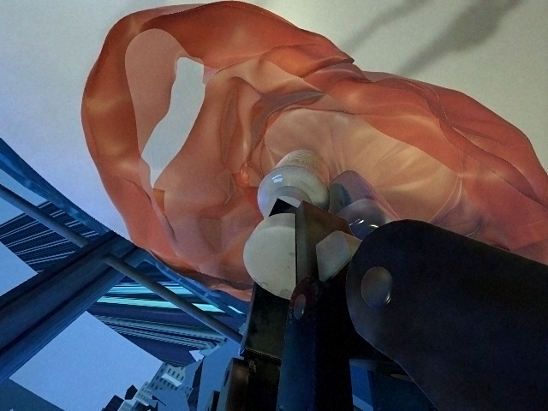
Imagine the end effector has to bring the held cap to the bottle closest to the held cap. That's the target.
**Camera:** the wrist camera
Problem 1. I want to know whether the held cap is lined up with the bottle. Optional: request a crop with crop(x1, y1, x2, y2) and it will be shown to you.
crop(230, 170, 380, 320)
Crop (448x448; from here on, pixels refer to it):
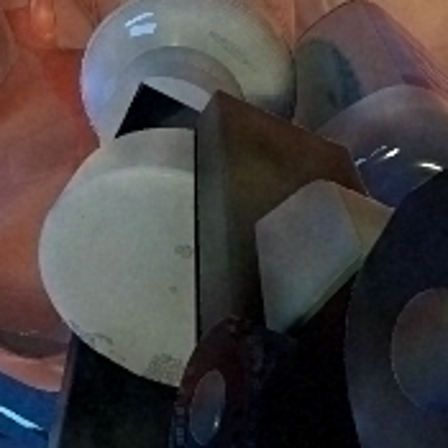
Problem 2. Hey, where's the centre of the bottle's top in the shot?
[165, 141]
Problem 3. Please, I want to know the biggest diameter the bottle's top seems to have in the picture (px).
142 px
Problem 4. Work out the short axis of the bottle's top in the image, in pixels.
118 px
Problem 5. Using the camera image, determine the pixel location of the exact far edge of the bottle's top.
[148, 194]
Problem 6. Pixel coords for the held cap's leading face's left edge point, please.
[67, 195]
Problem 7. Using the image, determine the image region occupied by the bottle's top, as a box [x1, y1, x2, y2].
[99, 77, 235, 198]
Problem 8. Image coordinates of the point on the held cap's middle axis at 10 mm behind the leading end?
[168, 284]
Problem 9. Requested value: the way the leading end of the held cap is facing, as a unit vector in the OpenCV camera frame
[0.28, -0.42, 0.86]
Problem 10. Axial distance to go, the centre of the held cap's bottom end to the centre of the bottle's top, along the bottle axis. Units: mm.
35.2 mm
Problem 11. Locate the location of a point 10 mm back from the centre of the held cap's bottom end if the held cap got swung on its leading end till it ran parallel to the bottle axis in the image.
[169, 286]
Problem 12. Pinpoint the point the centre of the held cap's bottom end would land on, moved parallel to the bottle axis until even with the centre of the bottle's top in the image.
[210, 129]
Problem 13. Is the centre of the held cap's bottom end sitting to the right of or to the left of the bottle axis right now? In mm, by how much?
Right, 8.5 mm
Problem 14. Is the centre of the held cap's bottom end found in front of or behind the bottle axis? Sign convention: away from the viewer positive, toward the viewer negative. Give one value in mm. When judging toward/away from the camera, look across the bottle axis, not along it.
-6.5
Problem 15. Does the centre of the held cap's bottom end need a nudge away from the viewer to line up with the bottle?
Yes
